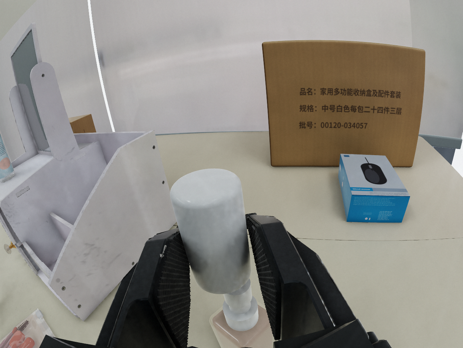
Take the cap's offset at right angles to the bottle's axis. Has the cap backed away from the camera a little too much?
No
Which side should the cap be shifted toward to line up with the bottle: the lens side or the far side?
the far side
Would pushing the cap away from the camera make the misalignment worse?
No
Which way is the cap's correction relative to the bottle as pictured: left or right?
Right
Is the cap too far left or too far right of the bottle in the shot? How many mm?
Left, 5 mm
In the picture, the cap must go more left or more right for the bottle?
More right
